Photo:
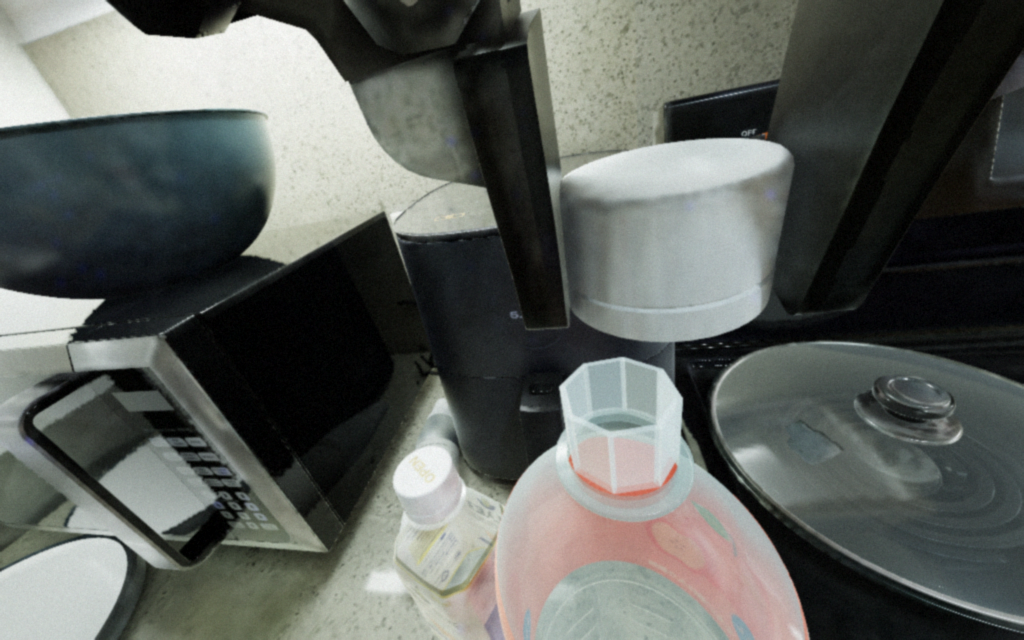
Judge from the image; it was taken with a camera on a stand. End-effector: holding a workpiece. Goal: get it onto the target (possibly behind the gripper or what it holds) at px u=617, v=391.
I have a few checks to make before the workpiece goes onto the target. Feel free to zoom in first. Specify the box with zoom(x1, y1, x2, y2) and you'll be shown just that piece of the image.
zoom(390, 10, 900, 520)
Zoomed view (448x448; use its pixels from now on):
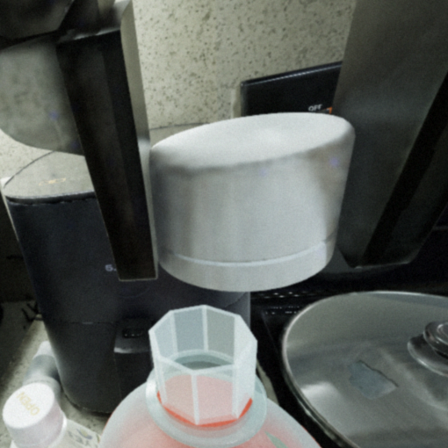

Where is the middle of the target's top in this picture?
[199, 335]

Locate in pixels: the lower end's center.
[236, 244]

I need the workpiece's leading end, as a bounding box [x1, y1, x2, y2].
[156, 210, 332, 293]

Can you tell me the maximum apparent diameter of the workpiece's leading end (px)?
177 px

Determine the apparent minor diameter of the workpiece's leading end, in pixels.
83 px

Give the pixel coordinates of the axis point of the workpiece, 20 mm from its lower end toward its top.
[236, 136]

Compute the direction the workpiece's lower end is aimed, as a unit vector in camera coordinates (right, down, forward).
[0.22, 0.82, 0.53]

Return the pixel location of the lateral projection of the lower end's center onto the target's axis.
[194, 241]

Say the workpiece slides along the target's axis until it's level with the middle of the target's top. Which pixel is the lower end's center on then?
[234, 344]

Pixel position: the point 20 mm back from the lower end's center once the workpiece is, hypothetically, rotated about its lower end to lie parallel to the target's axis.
[237, 134]

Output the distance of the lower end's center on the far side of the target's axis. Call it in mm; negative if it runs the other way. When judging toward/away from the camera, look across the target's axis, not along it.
-2.5

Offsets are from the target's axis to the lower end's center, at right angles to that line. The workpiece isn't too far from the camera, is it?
No, it isn't.

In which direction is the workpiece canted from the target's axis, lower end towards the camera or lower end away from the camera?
Away

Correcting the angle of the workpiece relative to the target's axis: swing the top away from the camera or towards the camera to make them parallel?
Away
